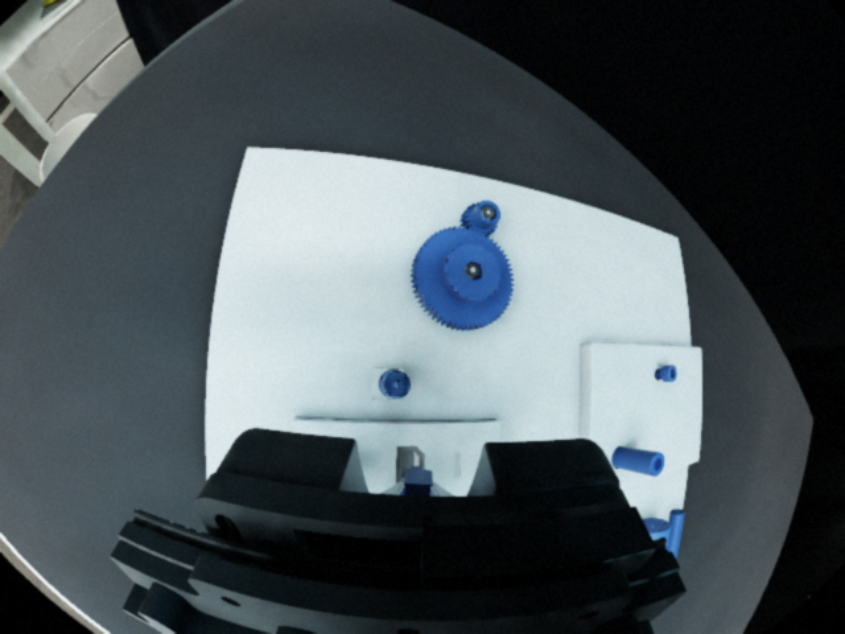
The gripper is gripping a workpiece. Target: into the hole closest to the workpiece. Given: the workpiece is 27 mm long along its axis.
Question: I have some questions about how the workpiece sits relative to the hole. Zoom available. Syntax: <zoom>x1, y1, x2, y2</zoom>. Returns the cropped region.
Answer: <zoom>340, 400, 480, 540</zoom>
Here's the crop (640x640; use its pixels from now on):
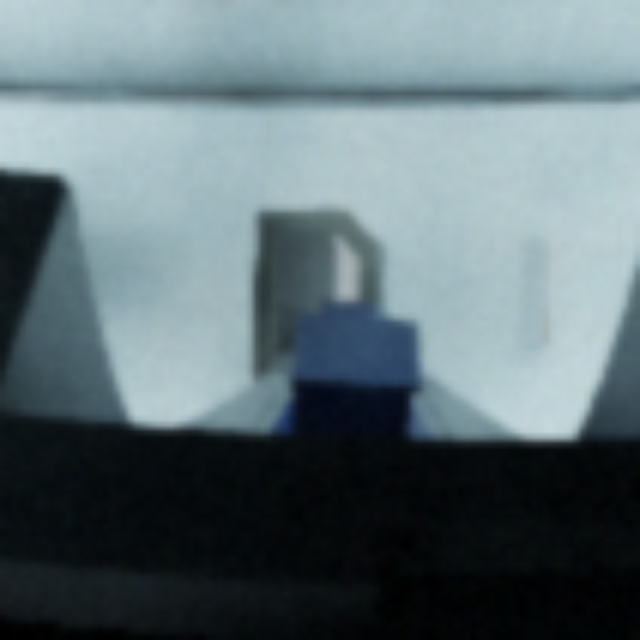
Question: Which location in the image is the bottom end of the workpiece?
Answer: (353, 369)
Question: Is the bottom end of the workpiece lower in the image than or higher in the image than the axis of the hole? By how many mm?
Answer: 3.6 mm lower
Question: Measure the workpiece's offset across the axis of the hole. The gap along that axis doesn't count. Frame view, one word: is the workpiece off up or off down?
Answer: down
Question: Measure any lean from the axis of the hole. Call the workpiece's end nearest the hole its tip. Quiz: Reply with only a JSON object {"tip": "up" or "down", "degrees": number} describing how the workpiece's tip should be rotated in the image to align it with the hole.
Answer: {"tip": "down", "degrees": 6.8}
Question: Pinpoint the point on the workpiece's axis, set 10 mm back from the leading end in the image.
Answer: (352, 407)
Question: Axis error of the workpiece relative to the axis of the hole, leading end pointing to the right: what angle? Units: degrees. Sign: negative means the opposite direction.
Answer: 15.2
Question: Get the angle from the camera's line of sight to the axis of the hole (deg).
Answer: 19.7
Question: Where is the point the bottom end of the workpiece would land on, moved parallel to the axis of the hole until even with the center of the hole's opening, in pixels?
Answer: (322, 335)
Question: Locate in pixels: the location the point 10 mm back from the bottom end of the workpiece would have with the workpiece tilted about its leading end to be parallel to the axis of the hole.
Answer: (378, 395)
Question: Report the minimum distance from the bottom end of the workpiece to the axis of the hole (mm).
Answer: 3.6
